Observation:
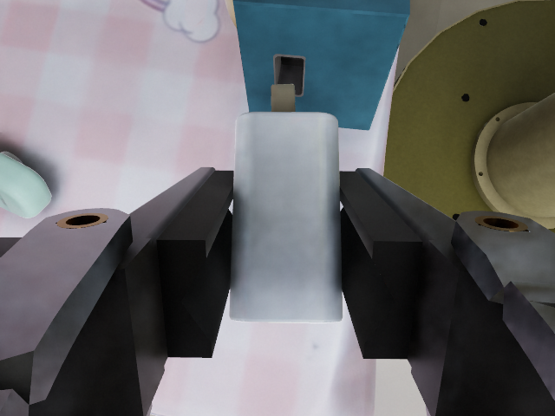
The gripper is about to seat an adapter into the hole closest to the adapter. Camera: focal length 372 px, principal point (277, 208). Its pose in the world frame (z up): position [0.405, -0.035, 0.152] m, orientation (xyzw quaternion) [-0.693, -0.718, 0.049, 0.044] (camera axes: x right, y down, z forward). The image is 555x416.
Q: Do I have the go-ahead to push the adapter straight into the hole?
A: Not yet. Swing the adapter's tail end 8.1° left and 12.1° to the near side, pivoting on its leading end. Move the adapter 0.8 mm right and 5.5 mm to the far side. Then guide it straight in.
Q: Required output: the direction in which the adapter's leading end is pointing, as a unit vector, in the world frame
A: [-1.00, -0.02, -0.05]
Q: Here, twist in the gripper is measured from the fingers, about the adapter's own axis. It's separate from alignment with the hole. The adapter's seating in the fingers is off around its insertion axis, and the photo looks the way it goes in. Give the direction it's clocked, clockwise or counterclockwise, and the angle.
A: counterclockwise, 2.9°
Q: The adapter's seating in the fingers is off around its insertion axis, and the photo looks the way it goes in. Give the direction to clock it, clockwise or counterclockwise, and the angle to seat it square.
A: clockwise, 2.9°
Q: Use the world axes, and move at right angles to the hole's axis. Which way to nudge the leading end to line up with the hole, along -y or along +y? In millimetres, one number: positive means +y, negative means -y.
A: 0.3
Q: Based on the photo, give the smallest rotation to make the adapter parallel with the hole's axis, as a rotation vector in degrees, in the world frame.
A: [1, -13, -7]
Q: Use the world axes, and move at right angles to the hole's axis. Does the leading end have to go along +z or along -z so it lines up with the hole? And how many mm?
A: -z, 5.3 mm
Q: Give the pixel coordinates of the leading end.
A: (283, 95)
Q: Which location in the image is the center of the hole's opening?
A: (289, 76)
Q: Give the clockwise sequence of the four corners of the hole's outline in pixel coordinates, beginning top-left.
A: (274, 55), (304, 58), (302, 95), (276, 92)
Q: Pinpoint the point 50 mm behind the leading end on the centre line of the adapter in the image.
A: (282, 259)
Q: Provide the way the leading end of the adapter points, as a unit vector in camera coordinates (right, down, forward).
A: [0.01, -0.98, 0.18]
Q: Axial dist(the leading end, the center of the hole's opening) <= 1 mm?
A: No
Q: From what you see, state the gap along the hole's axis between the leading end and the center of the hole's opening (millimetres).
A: 12.4 mm
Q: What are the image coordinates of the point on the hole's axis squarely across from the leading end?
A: (284, 106)
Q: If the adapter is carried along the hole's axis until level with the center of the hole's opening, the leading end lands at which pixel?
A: (288, 64)
